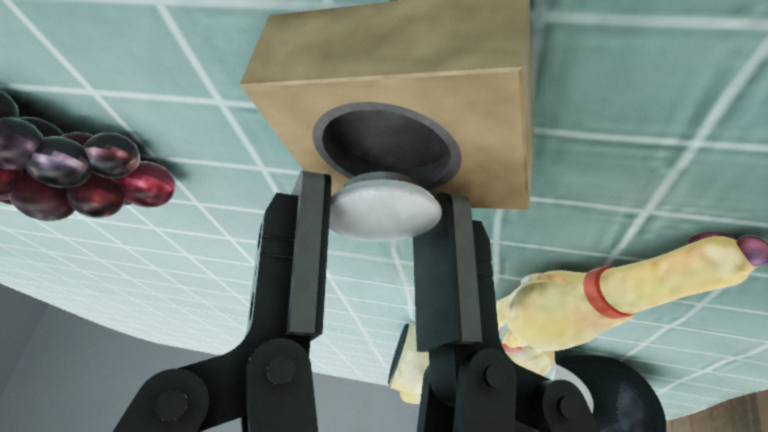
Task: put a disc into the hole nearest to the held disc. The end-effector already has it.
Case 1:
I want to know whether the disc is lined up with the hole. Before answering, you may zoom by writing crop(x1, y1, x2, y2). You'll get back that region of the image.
crop(280, 40, 500, 260)
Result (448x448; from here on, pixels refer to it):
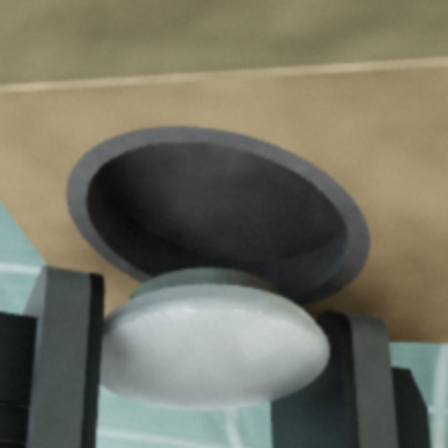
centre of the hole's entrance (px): (215, 230)

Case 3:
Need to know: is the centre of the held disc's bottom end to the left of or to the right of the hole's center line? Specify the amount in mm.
1 mm right
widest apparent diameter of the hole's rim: 268 px
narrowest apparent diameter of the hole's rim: 149 px
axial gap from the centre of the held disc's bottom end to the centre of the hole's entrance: 8 mm
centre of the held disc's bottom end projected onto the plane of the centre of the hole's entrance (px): (217, 256)
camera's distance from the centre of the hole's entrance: 12.1 cm
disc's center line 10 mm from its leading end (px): (207, 381)

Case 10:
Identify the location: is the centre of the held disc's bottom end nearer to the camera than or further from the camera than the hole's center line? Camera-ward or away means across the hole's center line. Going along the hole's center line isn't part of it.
further

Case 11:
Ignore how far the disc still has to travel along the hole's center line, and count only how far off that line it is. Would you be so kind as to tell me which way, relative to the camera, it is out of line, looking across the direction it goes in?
Away from the camera
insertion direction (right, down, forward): [0.19, -0.88, 0.44]
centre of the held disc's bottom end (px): (205, 307)
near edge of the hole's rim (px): (234, 148)

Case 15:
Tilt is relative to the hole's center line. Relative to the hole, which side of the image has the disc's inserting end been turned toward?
Left

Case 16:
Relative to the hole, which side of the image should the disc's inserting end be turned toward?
Right
